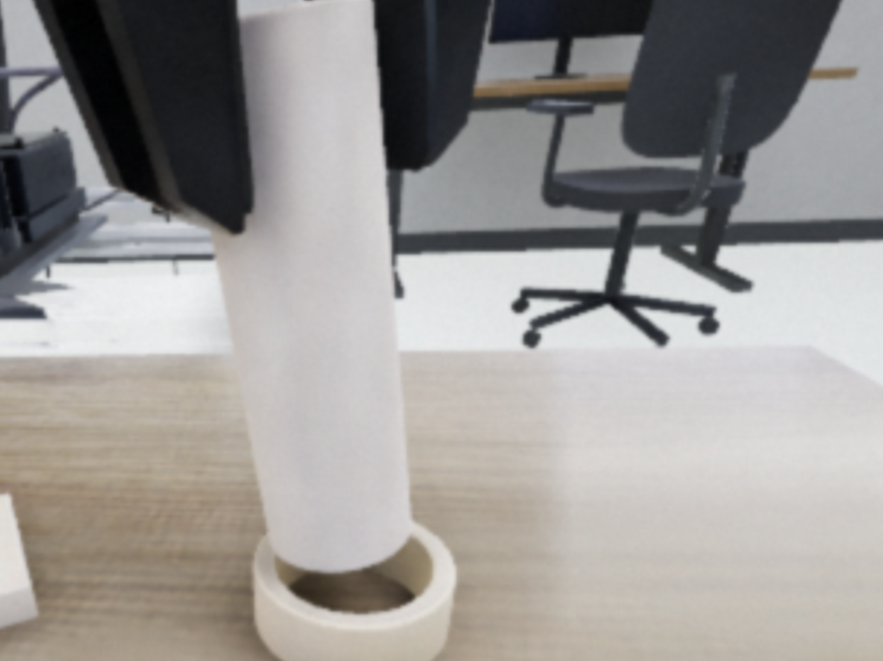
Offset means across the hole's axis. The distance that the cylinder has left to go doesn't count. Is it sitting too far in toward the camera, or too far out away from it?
Too far out away from it

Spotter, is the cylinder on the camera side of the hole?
No

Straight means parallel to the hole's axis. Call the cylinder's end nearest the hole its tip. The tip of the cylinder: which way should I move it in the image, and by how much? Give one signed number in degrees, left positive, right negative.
8°

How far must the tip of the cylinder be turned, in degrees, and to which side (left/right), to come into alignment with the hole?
8 degrees, left

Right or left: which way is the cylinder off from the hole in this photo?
It's off to the left.

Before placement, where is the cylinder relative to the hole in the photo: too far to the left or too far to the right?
It's too far to the left.

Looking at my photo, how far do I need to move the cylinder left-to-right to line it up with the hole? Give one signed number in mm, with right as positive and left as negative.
+3.0 mm
